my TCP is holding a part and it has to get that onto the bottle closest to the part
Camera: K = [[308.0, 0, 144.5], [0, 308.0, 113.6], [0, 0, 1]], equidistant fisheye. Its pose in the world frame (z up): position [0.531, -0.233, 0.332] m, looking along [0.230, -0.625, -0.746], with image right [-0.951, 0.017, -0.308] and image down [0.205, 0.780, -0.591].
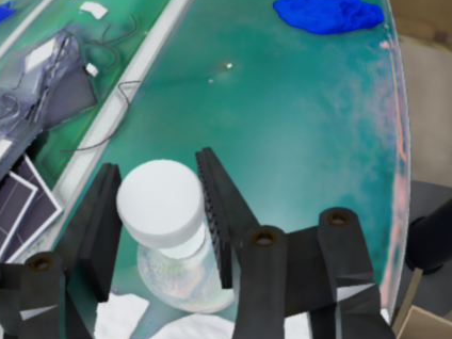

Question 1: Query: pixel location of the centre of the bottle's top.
(179, 233)
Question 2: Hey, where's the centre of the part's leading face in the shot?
(163, 210)
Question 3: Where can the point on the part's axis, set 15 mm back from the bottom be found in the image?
(159, 197)
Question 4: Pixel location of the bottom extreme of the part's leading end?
(164, 249)
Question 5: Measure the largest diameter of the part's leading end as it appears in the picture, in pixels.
81 px
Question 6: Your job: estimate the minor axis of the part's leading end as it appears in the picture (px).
74 px
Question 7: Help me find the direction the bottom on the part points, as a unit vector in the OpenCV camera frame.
[0.17, 0.62, 0.76]
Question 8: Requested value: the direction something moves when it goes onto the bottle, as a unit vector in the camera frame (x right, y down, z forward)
[0.31, 0.59, 0.75]
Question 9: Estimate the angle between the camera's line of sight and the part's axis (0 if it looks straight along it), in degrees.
22°
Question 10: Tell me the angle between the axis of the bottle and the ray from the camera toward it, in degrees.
20°
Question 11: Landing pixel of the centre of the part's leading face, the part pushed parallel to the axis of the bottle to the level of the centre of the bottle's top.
(184, 236)
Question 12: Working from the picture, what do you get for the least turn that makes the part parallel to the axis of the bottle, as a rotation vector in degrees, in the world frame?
[-1, 8, 0]
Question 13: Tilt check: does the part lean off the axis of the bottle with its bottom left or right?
left
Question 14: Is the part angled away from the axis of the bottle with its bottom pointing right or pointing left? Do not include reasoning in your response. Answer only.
left
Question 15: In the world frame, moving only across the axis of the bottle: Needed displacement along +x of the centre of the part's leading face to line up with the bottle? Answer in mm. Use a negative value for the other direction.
3.1
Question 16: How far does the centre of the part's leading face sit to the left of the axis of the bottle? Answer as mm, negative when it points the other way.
-3.2
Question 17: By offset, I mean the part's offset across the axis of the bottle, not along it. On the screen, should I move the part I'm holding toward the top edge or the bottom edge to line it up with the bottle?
top
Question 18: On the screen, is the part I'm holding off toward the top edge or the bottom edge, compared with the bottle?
bottom
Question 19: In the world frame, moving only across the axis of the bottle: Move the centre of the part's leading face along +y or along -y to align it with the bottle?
-y
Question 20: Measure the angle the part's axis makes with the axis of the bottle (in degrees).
8°
